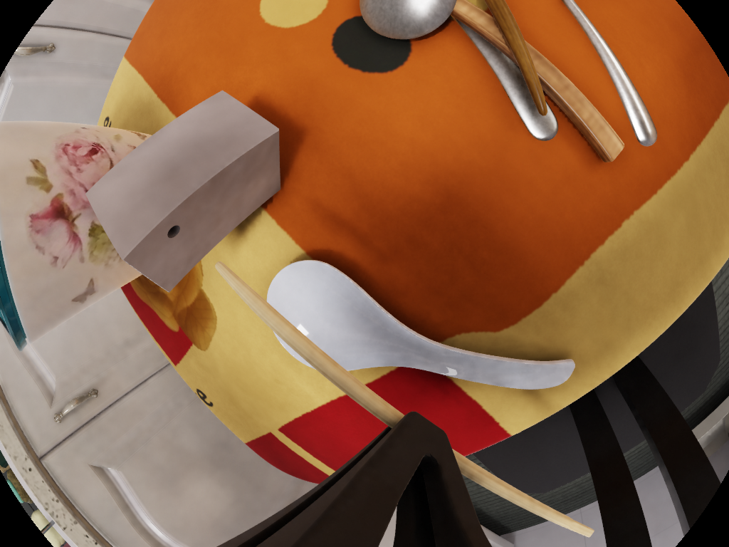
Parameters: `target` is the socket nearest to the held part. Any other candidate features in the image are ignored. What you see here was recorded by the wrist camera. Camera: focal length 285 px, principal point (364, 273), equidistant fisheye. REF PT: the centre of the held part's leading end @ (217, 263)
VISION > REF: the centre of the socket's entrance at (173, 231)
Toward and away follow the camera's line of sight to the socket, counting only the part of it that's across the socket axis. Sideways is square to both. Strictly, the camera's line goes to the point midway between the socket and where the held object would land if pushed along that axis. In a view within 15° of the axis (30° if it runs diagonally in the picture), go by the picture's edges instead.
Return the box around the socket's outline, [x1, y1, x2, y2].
[167, 225, 180, 238]
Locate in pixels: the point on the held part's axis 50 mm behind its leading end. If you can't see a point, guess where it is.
(345, 381)
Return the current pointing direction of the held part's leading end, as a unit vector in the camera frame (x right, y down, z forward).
[-0.76, -0.65, 0.04]
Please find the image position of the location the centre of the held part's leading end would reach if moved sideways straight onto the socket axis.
(211, 275)
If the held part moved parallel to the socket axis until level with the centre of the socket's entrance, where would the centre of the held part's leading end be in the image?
(178, 220)
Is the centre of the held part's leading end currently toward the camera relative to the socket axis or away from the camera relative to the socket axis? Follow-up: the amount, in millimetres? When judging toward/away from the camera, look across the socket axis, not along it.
Toward, 3 mm
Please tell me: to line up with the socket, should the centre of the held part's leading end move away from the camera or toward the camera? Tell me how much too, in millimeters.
Away, 3 mm
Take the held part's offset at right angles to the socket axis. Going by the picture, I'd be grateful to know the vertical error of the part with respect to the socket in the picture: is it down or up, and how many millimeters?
Up, 4 mm
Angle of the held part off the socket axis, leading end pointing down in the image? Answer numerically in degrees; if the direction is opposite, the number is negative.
0
